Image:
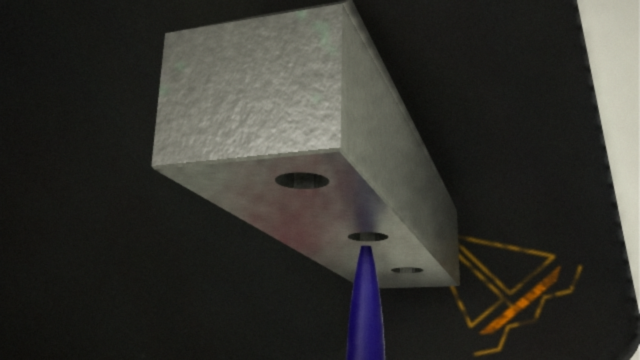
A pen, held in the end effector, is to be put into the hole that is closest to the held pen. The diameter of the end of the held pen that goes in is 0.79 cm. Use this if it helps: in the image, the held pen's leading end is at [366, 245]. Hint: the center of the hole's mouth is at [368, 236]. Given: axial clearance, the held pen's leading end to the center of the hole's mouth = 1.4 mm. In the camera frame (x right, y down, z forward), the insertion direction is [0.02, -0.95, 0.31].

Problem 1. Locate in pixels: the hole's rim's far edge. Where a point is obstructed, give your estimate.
[368, 241]
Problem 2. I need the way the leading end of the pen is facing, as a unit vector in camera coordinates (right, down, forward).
[0.02, -0.99, 0.17]
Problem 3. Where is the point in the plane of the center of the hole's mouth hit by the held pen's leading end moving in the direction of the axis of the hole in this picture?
[366, 240]
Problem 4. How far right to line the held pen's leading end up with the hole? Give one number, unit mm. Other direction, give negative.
0.5
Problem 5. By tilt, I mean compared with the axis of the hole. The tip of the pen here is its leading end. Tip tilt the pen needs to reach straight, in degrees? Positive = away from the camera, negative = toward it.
+8°
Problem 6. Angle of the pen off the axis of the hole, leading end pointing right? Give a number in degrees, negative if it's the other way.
0
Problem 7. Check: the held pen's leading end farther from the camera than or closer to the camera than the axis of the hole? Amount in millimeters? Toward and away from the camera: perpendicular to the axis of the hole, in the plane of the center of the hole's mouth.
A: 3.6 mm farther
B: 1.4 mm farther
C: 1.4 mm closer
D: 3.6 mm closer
A
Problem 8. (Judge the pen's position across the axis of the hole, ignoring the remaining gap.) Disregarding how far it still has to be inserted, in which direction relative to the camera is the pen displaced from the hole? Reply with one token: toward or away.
away
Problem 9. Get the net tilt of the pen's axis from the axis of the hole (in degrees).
8°
